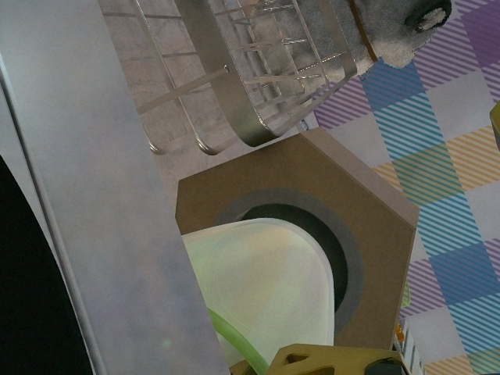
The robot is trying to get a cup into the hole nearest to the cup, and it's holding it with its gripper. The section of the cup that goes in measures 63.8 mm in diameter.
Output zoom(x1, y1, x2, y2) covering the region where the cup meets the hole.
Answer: zoom(170, 145, 400, 375)
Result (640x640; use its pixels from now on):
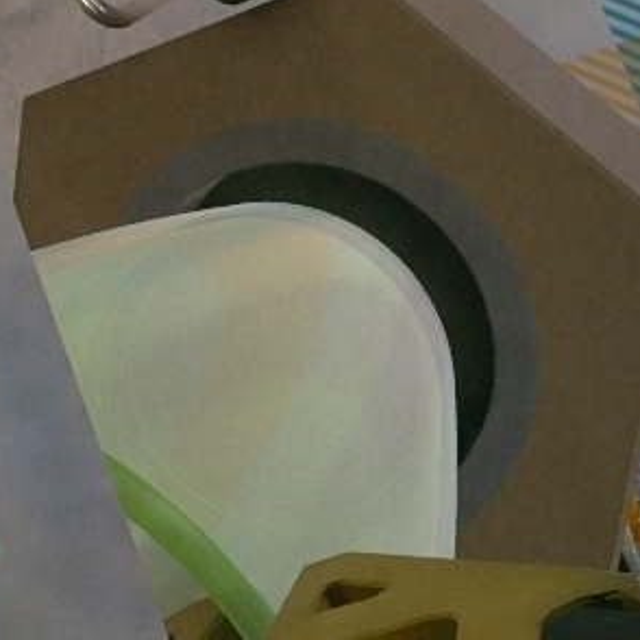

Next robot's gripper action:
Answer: Tilt the cup's back end 3° left and 3° toward the bottom of the picture, pivoting on its leading end. Then slide it straight in.

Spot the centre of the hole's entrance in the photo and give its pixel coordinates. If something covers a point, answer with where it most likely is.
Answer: (304, 348)

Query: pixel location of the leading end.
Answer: (276, 376)

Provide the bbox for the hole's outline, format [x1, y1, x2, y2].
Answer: [129, 161, 494, 527]

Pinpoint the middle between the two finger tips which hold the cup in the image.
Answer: (319, 629)

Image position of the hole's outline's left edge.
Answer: (128, 328)

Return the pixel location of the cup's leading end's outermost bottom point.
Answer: (273, 546)

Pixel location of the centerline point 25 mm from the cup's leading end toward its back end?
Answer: (237, 424)

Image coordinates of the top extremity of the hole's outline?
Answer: (306, 162)

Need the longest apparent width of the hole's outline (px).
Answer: 384

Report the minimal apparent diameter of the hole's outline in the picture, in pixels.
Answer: 346

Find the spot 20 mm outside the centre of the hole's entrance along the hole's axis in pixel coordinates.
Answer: (270, 386)

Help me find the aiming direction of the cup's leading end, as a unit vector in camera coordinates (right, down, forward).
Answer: [0.27, -0.12, 0.96]

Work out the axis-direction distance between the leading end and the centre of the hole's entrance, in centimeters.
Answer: 1.65

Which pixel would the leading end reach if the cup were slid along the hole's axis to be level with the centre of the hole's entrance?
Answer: (304, 345)
